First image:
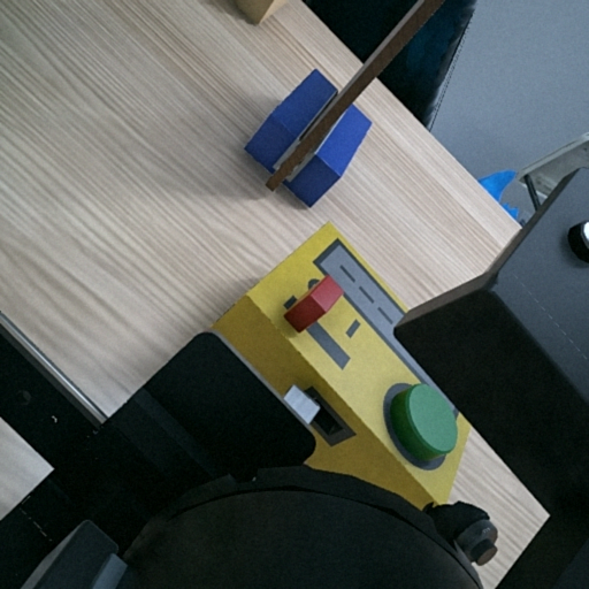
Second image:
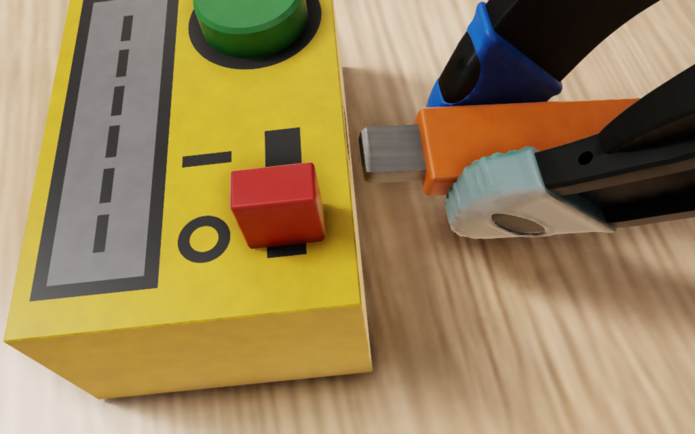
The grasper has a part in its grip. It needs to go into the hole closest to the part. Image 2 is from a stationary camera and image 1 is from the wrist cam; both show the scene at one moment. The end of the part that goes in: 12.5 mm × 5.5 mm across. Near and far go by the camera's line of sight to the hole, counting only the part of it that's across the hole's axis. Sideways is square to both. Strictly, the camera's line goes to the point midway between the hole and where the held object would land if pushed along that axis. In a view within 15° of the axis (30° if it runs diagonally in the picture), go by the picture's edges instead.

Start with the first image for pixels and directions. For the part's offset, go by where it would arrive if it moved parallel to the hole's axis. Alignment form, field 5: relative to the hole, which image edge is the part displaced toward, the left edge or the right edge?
Left edge

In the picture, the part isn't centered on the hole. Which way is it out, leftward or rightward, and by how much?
Leftward, 9.0 mm

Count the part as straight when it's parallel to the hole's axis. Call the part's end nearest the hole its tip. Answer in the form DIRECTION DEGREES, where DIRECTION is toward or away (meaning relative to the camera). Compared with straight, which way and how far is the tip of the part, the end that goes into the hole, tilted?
toward 9

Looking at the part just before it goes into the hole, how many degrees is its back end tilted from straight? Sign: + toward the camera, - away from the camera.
-9°

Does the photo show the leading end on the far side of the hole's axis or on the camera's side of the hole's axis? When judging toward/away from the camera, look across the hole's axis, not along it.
camera's side

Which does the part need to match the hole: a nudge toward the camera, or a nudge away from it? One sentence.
It needs a nudge away from the camera.

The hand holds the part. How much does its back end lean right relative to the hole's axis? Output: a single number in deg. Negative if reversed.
0

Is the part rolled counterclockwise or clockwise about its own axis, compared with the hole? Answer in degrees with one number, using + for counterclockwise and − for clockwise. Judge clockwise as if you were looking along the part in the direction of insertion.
8

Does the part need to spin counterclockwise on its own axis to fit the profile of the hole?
no

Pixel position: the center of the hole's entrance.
(321, 417)

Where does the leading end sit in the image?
(305, 396)

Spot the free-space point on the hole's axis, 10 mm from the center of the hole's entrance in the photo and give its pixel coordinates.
(309, 435)

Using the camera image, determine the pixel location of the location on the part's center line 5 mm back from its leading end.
(298, 406)

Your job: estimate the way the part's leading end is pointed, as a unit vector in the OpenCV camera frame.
[0.52, -0.56, 0.65]

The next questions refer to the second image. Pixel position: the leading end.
(361, 155)

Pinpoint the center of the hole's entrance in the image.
(346, 131)

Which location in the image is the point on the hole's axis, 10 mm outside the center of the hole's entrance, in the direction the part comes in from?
(386, 127)

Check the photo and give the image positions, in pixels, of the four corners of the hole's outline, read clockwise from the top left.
(342, 98), (345, 118), (349, 164), (347, 146)

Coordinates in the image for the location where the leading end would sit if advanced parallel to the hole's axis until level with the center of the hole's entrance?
(348, 156)

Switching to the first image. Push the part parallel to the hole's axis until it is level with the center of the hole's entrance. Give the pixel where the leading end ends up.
(309, 390)

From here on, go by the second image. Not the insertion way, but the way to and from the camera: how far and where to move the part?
10.1 mm farther from the camera
